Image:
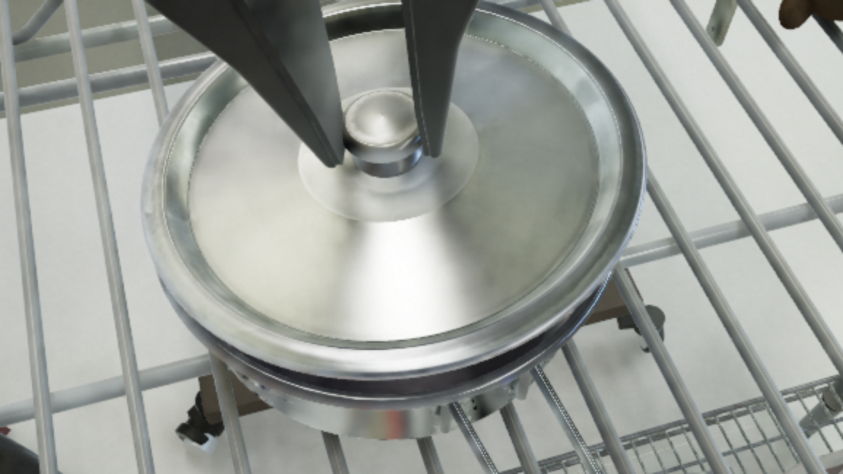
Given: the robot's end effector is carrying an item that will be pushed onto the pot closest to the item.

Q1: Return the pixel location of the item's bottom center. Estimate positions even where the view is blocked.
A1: (390, 170)
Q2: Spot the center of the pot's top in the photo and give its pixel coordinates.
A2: (386, 196)
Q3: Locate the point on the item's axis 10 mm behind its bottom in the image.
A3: (384, 131)
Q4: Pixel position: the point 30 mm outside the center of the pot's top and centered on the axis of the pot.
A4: (380, 74)
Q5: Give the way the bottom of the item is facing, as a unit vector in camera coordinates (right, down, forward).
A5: [0.08, 0.44, 0.89]
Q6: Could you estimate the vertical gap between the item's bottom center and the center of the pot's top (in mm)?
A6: 7 mm
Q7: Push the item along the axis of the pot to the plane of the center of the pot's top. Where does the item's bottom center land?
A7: (391, 194)
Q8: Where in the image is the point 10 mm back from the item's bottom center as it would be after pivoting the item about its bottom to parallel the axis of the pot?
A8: (389, 131)
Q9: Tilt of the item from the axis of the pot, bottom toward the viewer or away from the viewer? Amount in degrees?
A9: 0°
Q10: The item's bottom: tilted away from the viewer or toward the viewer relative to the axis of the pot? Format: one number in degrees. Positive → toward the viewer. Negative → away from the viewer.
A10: 0
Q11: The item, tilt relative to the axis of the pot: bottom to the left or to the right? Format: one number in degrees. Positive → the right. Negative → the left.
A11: 5
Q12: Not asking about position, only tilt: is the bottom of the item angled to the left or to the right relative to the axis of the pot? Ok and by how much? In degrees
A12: right, 5°
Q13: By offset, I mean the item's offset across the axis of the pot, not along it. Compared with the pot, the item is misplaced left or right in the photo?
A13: Right
